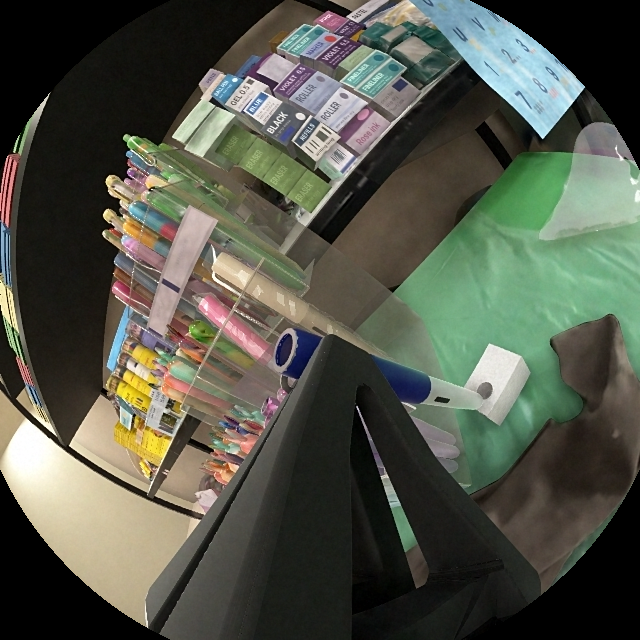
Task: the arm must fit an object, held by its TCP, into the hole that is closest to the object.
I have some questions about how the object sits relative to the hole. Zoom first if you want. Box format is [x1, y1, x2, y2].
[410, 360, 510, 460]
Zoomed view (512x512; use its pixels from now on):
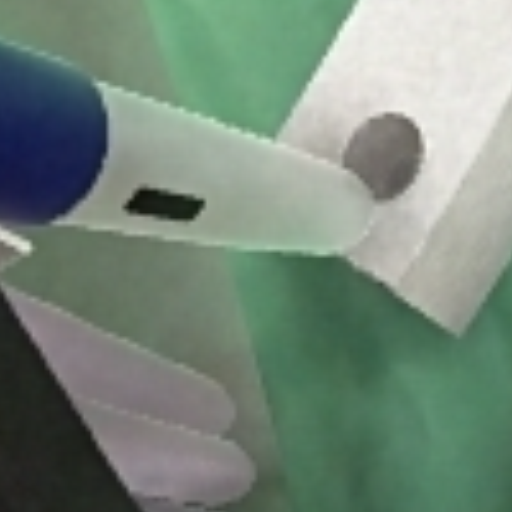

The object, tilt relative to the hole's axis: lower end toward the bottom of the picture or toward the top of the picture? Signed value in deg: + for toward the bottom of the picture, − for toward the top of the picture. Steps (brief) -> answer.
Lower end at (344, 213)
50 mm back along its center line: (192, 179)
If it were straight, that would be at (158, 73)
The difference has a component of 99.6 px toward the bottom of the picture
At about 8.32 px/mm, that's 99.6 / 8.32 = 12.0 mm
Its top leans asin(12.0 / 50) = 14° that way, so its lower end points toward the top of the picture
Answer: -14

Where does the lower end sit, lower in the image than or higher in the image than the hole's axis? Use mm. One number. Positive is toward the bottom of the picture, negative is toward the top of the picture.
4.9

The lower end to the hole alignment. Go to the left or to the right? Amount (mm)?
7.4 mm right

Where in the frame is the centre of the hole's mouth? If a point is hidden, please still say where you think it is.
(382, 157)

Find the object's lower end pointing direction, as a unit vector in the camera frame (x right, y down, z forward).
[0.79, 0.33, 0.51]

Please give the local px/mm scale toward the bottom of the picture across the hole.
6.5

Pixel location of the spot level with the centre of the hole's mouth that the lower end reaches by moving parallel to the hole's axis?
(352, 219)

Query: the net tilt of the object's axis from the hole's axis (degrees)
14
